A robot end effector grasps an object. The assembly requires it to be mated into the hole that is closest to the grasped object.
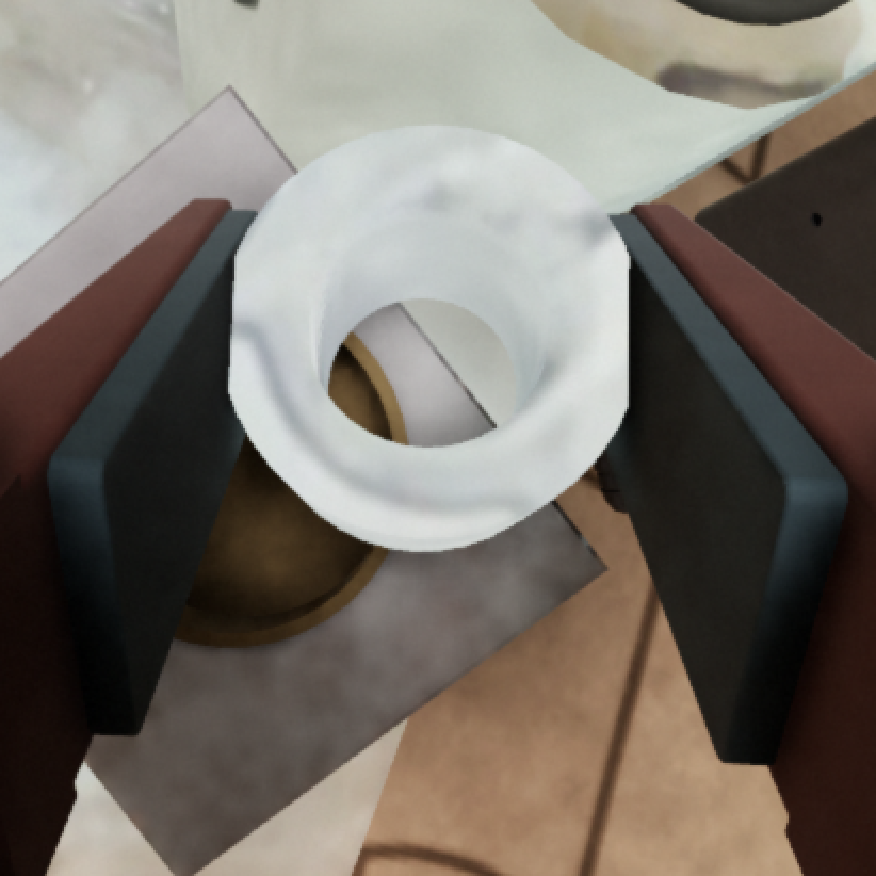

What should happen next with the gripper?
Tilt the object's tail end 11° down in the image, pivoting on its leading end. Shift the object 24.3 mm left and 9.5 mm down in the image. Then slide it straight in.
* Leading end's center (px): (421, 389)
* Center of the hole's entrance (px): (225, 466)
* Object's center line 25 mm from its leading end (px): (427, 333)
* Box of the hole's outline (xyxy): [60, 295, 394, 633]
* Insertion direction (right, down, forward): [0.09, -0.09, 0.99]
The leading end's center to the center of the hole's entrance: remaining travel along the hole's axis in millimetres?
Unclear when looking along the axis: about 0 to 13 mm. A look from the side would help.
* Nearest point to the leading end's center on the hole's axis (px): (218, 469)
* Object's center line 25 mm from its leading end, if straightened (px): (420, 385)
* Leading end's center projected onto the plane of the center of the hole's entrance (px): (421, 390)
